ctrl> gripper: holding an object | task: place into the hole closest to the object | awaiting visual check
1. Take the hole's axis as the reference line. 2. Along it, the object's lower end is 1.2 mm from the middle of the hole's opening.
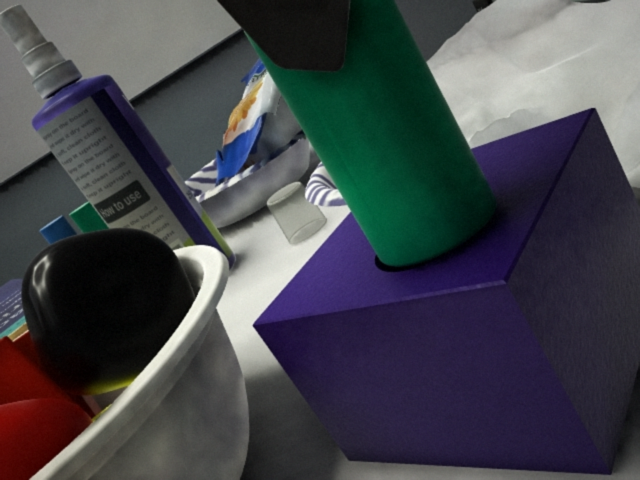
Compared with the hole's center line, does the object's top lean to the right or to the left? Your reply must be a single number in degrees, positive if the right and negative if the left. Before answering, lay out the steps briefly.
Bottom at [436, 229]
30 mm back along its center line: [372, 113]
If it were straight, that would be at [371, 114]
The difference has a component of 1.7 px to the right
At about 4.8 px/mm, that's 1.7 / 4.8 = 0.4 mm
Its top leans asin(0.4 / 30) = 1° that way, so its bottom points to the left
Final answer: 1

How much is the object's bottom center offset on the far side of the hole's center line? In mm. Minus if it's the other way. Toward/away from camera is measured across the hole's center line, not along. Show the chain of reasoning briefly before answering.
Bottom at [436, 229], hole at [431, 232]
Gap along the axis ≈ 1.2 mm
Pushed straight in, it lands at [439, 233]
Its miss has a component of 5.1 px nearer to the camera
Scale that way ≈ 1.65 px/mm
Offset = 5.1 / 1.65 = 3.1 mm
Final answer: -3.1

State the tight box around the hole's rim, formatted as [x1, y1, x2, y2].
[374, 196, 491, 272]

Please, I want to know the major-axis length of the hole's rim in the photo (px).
131 px

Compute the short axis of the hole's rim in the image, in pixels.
48 px

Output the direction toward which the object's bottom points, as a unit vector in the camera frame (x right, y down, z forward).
[0.50, 0.81, 0.29]
